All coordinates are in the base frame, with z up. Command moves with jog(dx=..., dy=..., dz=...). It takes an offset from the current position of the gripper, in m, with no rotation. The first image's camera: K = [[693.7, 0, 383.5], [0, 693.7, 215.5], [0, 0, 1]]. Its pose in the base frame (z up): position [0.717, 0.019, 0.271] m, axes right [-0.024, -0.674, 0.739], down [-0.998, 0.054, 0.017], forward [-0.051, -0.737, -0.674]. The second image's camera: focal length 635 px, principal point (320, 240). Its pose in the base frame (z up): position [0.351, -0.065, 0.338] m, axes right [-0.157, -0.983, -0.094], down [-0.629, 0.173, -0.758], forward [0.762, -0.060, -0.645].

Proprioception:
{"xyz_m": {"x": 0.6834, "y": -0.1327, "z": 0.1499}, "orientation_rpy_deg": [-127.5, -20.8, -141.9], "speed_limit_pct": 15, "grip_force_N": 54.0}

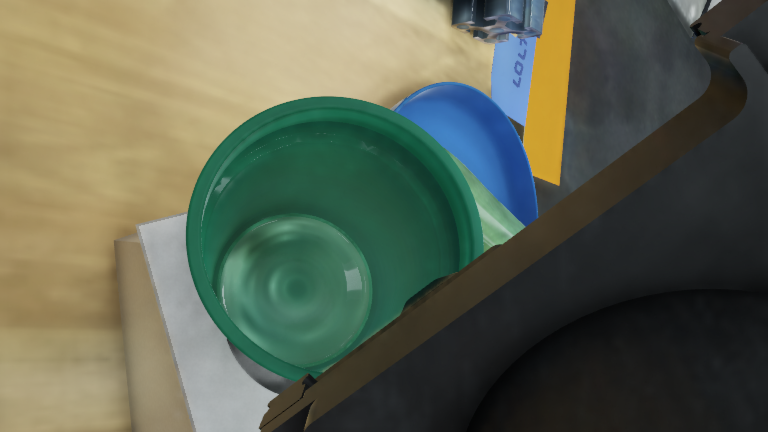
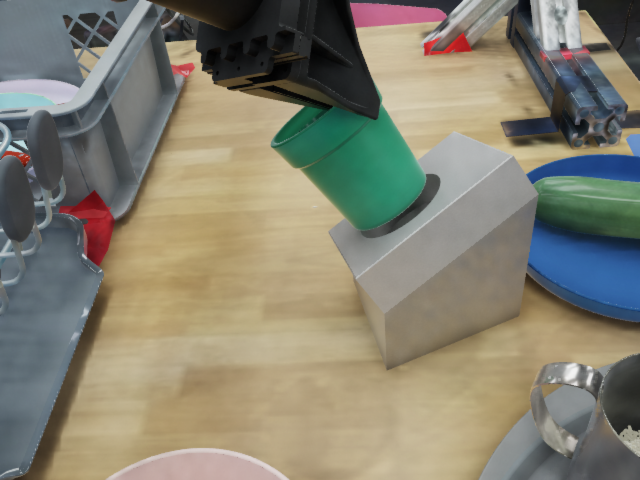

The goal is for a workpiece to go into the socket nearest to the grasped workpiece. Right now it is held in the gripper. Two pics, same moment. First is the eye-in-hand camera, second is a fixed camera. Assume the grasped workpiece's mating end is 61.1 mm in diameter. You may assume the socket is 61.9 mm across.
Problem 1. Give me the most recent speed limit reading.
15%
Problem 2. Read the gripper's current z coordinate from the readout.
0.1499 m
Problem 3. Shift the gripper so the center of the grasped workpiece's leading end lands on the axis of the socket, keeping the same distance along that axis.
jog(dx=-0.0076, dy=-0.0029, dz=0.0044)
